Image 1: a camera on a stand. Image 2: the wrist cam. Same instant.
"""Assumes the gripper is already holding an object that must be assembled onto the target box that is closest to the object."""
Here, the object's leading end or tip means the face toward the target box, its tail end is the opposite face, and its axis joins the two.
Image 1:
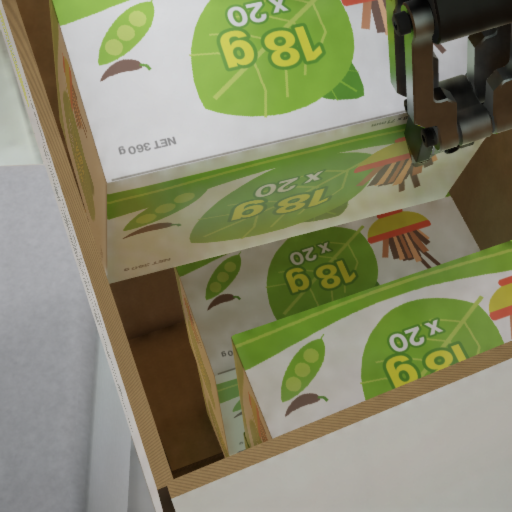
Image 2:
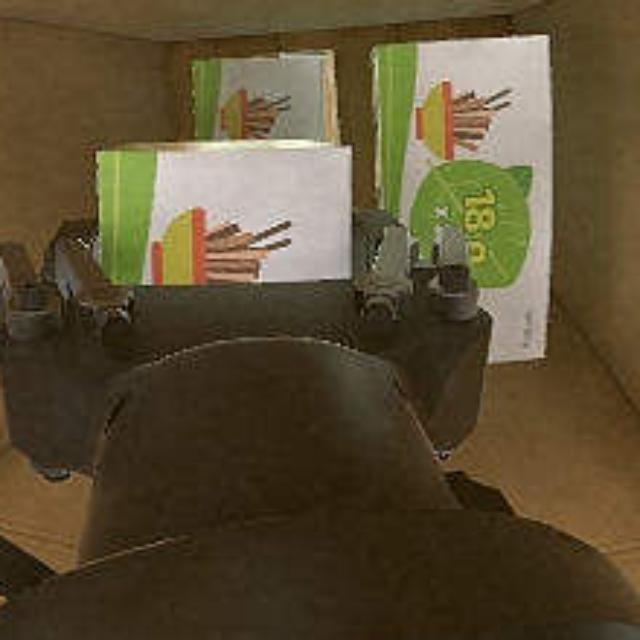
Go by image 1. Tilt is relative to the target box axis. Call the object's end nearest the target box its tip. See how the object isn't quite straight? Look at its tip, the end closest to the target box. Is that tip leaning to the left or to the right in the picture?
Left

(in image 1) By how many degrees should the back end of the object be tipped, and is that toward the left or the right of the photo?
10°, toward the left.

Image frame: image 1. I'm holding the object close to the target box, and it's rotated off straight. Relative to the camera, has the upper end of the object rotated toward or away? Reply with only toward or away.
toward

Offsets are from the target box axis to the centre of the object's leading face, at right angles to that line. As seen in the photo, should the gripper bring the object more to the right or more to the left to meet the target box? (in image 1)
It should bring it more to the right.

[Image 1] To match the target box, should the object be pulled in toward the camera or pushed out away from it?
Pushed out

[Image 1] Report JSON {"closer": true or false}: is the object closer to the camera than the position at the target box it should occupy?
{"closer": true}
